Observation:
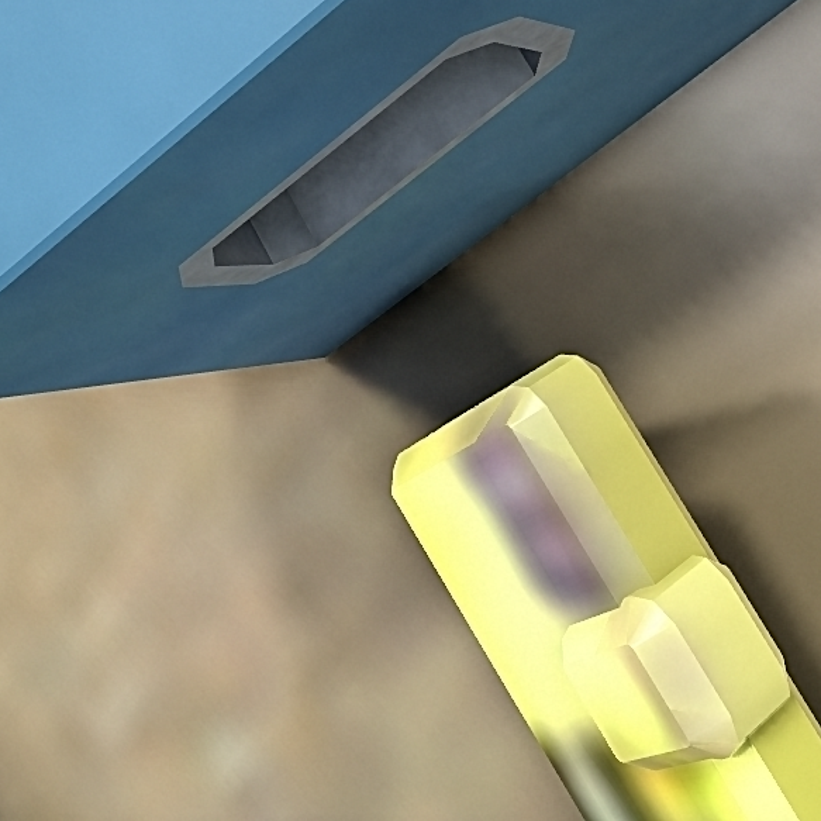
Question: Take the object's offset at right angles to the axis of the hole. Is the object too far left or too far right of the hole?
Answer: left
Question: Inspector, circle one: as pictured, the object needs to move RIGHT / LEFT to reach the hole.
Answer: Right
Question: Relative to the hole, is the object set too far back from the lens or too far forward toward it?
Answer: Too far back from the lens, 11.4 mm.
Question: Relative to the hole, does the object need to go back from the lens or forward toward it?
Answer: Forward toward the lens, 11.4 mm.
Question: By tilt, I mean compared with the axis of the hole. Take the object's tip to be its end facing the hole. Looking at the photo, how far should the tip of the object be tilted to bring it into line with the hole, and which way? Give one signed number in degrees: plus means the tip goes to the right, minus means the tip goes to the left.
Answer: 2°
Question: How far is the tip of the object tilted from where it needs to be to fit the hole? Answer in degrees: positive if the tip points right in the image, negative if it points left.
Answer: -2°
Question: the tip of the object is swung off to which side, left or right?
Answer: left
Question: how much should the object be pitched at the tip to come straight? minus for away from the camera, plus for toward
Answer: -11°
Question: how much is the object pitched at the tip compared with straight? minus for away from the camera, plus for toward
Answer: +11°
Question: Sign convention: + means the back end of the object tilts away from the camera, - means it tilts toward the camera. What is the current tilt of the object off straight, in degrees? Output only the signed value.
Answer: +11
